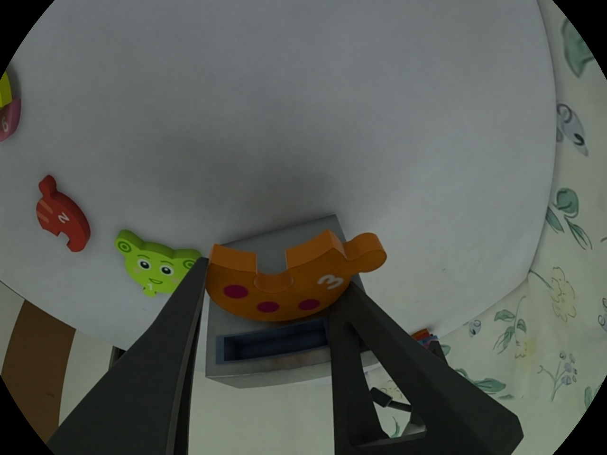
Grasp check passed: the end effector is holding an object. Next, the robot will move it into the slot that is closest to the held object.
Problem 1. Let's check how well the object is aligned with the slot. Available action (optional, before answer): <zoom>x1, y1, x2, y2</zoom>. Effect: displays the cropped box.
<zoom>120, 165, 410, 455</zoom>
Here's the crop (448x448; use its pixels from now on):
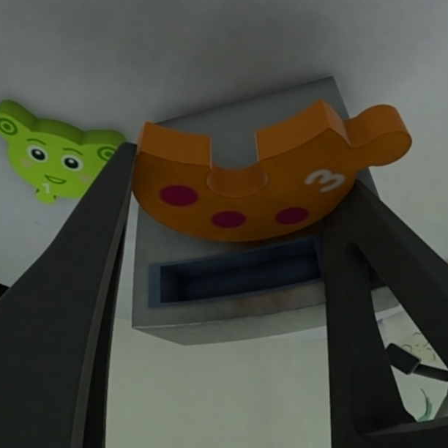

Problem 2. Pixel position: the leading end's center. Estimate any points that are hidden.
[272, 224]

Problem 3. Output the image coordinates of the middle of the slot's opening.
[234, 274]

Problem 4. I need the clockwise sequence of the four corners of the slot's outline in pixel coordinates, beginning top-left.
[160, 266], [312, 238], [321, 277], [160, 303]

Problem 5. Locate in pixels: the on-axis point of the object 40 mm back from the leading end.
[218, 133]

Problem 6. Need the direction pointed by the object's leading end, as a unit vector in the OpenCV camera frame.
[0.24, 0.70, 0.67]

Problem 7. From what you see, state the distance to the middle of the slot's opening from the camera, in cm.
10.1 cm

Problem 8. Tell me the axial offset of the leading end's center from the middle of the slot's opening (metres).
0.0022 m

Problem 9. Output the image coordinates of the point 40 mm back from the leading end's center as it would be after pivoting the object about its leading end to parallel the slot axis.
[223, 134]

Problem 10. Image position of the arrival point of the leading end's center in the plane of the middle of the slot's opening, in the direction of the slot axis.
[274, 227]

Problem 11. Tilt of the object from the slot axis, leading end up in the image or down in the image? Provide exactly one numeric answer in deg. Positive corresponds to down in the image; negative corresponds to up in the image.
1

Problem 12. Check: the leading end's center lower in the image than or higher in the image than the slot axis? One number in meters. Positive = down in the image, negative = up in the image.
-0.0135

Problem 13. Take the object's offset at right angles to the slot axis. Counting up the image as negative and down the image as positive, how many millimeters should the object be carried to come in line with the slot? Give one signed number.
+13.5 mm

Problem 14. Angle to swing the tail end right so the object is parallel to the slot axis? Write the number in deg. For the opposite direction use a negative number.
2

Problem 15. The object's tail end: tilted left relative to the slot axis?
yes

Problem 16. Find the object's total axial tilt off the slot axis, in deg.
2 degrees
